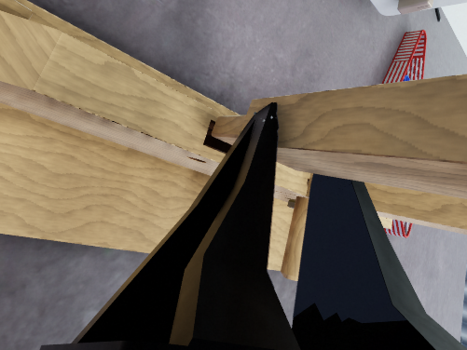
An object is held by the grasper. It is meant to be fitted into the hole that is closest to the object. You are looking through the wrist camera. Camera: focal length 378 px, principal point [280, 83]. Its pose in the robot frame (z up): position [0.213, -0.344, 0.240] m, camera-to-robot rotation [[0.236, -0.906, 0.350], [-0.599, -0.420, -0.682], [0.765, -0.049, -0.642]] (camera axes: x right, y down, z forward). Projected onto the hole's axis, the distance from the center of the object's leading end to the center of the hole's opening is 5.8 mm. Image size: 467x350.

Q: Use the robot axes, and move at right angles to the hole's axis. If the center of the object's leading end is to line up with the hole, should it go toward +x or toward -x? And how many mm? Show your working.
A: Move toward the bottom of the picture ≈ 3.0 mm, along [-0.96, -0.28, 0.00]
Move further from the camera ≈ 0.4 mm, along [0.28, -0.96, 0.00]
x: 3.0 × -0.96 + 0.4 × 0.28 = -2.8 mm
Answer: -x, 2.8 mm
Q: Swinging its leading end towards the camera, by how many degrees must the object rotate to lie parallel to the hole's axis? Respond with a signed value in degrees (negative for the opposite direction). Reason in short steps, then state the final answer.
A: If it were straight, the object would be seen about 43° from end-on
It's seen about 26° from end-on
Its rear end leans 43 - 26 = 17° nearer to the camera, so its leading end points further from the camera
Answer: 17
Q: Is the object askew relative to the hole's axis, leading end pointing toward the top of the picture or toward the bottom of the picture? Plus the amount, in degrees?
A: 0°
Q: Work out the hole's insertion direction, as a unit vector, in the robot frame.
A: [0.00, 0.00, -1.00]
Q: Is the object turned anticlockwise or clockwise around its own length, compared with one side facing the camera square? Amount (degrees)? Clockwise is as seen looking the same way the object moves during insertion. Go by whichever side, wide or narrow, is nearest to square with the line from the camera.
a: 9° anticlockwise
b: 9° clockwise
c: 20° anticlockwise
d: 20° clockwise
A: d
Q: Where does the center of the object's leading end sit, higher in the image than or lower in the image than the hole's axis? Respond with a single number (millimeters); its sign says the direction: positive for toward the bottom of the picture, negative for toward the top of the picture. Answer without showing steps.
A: -3.0
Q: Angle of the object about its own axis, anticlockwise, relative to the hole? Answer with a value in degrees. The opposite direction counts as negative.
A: -2
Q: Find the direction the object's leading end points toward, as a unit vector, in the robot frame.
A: [0.08, -0.27, -0.96]
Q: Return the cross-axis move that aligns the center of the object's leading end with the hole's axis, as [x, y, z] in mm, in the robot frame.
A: [-2.8, -1.2, 0.0]
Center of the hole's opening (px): [225, 140]
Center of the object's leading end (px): [233, 134]
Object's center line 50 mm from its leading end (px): [295, 136]
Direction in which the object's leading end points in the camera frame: [-0.55, 0.09, 0.83]
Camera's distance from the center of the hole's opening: 18.5 cm
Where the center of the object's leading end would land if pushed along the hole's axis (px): [225, 133]
